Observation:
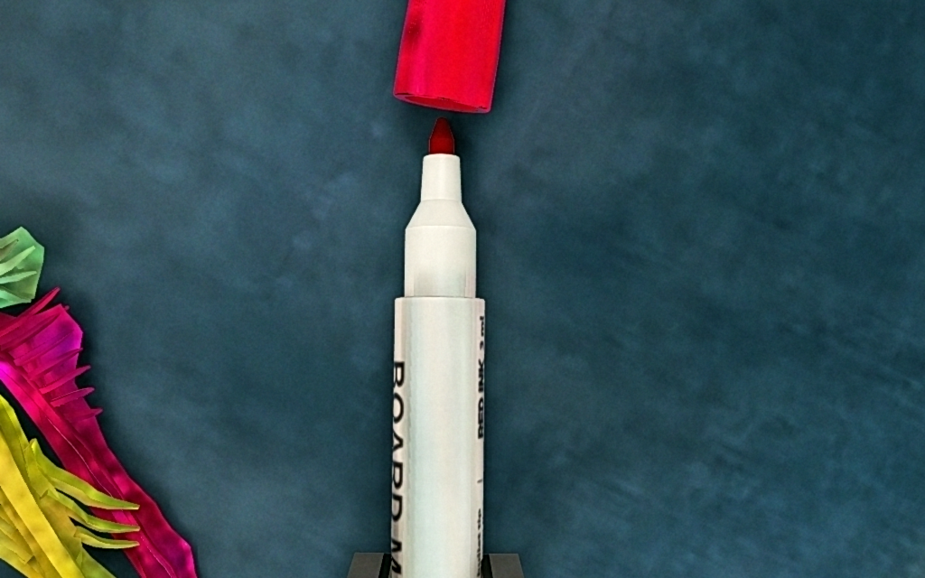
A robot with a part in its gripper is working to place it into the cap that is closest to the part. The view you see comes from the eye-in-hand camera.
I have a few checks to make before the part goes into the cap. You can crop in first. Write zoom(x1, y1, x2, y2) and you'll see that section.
zoom(350, 70, 580, 300)
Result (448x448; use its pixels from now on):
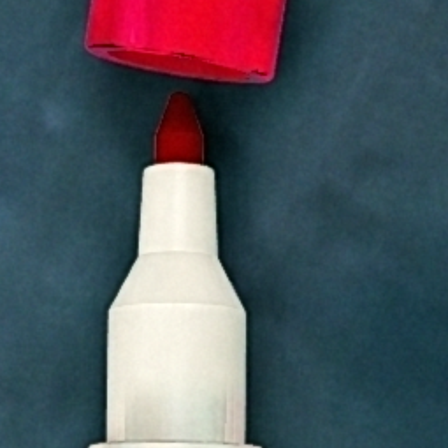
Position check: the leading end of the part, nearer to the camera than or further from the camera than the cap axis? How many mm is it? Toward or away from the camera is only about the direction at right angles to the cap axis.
Further, 3.7 mm
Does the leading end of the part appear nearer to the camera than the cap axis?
No
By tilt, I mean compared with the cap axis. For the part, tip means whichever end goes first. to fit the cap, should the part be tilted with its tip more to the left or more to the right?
right
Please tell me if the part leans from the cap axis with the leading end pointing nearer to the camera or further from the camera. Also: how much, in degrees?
Further, 10°
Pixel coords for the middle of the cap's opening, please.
(178, 65)
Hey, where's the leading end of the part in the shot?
(179, 94)
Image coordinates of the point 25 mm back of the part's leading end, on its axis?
(176, 368)
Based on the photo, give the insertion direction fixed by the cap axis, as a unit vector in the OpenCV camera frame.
[0.16, -0.98, -0.10]
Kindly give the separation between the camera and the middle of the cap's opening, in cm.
15.4 cm
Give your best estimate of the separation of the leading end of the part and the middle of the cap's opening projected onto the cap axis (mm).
2.1 mm
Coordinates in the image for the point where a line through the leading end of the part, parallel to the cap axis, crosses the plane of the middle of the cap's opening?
(183, 70)
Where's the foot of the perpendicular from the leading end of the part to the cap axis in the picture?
(175, 89)
